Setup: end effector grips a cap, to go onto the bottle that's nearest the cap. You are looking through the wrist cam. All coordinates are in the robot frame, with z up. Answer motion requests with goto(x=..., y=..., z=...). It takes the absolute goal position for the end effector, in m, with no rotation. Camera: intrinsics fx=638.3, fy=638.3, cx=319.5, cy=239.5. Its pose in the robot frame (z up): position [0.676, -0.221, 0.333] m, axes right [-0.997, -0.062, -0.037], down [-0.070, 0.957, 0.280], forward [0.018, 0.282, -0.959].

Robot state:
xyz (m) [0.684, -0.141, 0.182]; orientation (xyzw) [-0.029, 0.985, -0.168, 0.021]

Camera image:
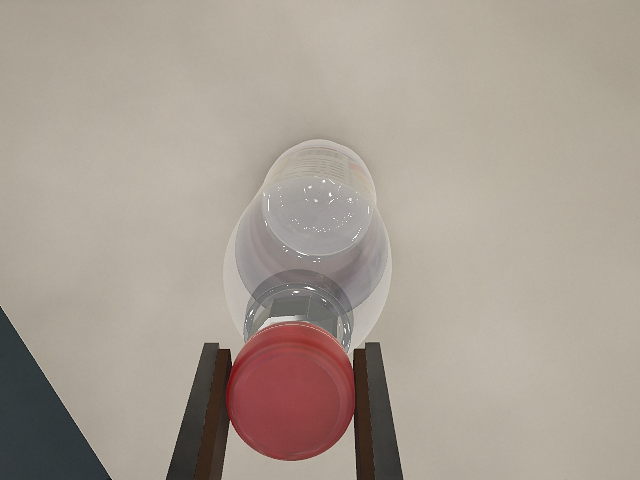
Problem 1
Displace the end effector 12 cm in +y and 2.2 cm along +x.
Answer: goto(x=0.706, y=-0.021, z=0.182)
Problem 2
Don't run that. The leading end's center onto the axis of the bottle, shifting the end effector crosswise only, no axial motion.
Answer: goto(x=0.684, y=-0.144, z=0.182)
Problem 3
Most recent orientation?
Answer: [-0.029, 0.985, -0.168, 0.021]
